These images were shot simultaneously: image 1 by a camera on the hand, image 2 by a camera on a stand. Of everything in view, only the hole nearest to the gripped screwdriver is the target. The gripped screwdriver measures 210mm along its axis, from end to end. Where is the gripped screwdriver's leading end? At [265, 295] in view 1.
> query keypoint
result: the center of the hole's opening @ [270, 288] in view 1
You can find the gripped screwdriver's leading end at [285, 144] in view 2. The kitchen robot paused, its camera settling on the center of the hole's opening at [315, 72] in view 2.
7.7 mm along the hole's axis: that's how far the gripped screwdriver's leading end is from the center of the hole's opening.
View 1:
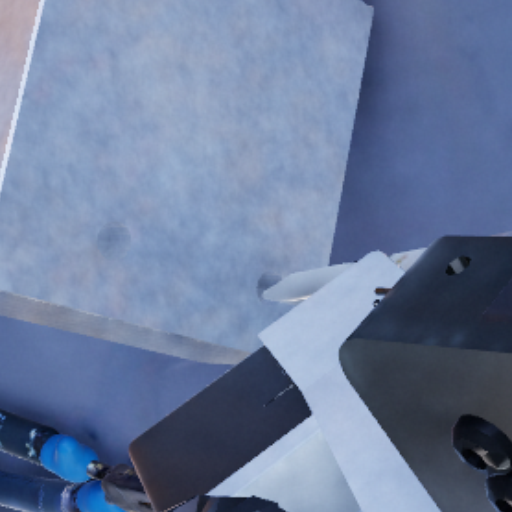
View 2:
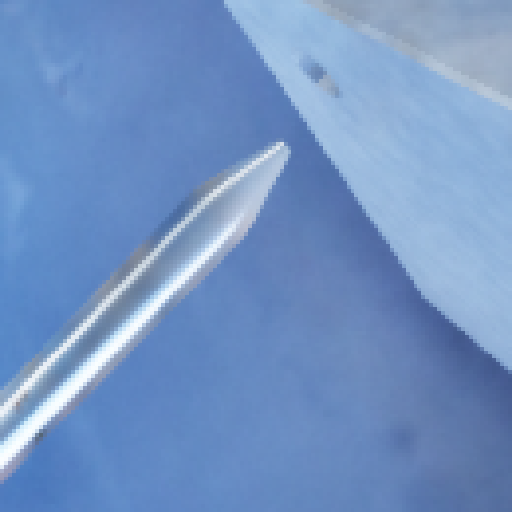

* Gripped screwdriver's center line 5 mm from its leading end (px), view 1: [284, 292]
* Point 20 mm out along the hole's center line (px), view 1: [344, 288]
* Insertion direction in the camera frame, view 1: [-0.80, 0.01, 0.60]
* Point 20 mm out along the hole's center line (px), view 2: [157, 212]
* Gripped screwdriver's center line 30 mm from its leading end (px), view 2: [50, 381]
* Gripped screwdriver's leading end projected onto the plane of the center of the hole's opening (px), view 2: [354, 83]
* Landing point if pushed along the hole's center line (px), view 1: [237, 294]
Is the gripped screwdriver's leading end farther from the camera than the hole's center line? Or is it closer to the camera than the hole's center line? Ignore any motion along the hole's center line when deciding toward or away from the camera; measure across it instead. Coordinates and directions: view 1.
Closer
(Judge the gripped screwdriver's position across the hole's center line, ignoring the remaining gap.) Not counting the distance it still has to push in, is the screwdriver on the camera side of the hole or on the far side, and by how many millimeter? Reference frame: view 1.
On the camera side, 8.0 mm.
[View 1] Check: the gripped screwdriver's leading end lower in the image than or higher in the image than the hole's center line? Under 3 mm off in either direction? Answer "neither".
neither
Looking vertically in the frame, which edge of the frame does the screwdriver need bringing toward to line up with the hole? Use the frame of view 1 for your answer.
The top edge
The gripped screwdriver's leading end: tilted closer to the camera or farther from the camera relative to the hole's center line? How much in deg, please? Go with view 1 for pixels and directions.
Closer, 3 degrees
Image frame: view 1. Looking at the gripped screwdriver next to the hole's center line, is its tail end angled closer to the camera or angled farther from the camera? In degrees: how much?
Farther, 3 degrees
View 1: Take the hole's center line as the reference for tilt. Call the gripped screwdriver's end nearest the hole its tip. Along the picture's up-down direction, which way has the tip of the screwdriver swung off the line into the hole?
Downward
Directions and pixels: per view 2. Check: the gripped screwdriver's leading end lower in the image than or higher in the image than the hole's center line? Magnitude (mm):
Lower, 3.1 mm
